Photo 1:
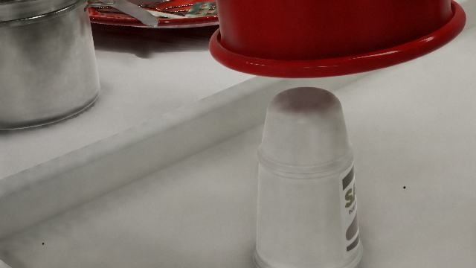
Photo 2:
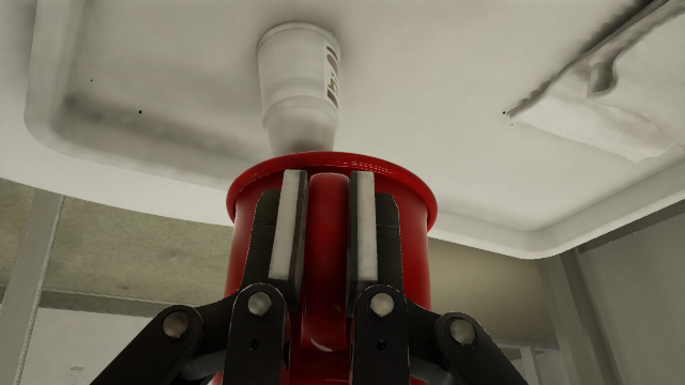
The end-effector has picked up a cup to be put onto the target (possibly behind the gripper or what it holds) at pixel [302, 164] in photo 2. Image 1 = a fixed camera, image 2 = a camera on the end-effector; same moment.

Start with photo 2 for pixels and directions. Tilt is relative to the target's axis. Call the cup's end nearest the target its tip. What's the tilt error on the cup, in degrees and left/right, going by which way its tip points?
5.3° right
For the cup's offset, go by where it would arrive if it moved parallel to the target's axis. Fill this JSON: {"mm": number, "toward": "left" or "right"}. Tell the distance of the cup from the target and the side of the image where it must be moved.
{"mm": 12, "toward": "left"}
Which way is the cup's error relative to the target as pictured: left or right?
Right
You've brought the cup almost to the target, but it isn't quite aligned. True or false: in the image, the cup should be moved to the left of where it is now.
True
